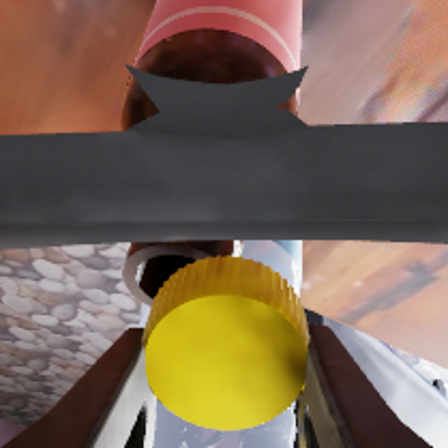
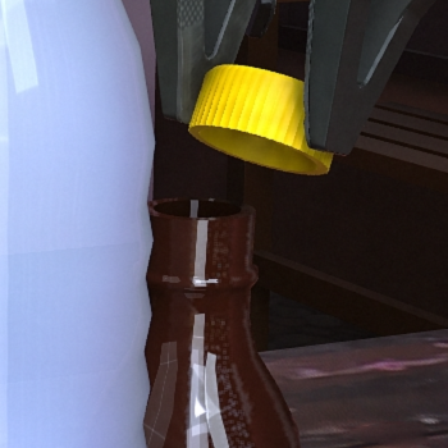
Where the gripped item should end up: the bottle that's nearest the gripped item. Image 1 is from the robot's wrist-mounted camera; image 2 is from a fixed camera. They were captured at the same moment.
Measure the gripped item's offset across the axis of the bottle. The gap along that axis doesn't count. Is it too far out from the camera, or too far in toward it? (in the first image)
Too far in toward the camera, 5.7 mm.

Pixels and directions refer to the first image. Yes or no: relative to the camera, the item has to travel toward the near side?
No

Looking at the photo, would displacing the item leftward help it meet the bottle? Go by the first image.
Yes

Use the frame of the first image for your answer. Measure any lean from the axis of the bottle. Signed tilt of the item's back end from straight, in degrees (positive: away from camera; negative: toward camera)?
-26°

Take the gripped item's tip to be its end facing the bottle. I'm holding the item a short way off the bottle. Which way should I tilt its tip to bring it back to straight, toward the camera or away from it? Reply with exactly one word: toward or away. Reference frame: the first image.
toward
